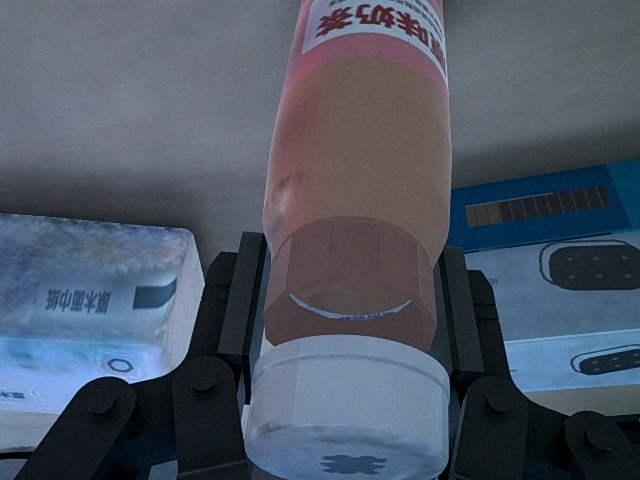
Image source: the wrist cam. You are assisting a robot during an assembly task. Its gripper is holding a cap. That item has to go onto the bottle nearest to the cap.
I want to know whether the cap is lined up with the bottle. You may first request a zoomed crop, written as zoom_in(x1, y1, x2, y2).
zoom_in(190, 140, 530, 480)
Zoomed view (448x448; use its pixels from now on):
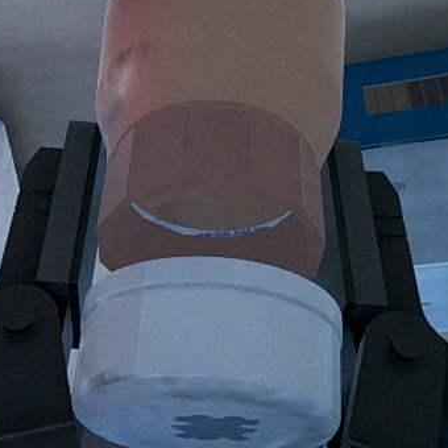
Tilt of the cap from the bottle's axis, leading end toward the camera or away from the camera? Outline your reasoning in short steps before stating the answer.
Leading end at (211, 316)
10 mm back along its center line: (208, 378)
If it were straight, that would be at (209, 375)
The difference has a component of 2.7 px away from the camera
At about 2.93 px/mm, that's 2.7 / 2.93 = 0.9 mm
Its rear end leans asin(0.9 / 10) = 5° that way, so its leading end points toward the camera
=> toward
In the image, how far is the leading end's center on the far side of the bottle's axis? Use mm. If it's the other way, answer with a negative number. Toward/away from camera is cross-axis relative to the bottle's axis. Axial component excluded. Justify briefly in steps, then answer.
Leading end at (211, 316), bottle at (208, 253)
Gap along the axis ≈ 4.2 mm
Pushed straight on, it lands at (211, 293)
Its miss has a component of 39.2 px away from the camera
Scale that way ≈ 3.43 px/mm
Offset = 39.2 / 3.43 = 11.4 mm
=> 11.4
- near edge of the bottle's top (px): (210, 181)
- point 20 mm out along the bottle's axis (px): (205, 378)
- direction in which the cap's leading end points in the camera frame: [0.08, -0.79, 0.60]
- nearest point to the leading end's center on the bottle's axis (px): (208, 277)
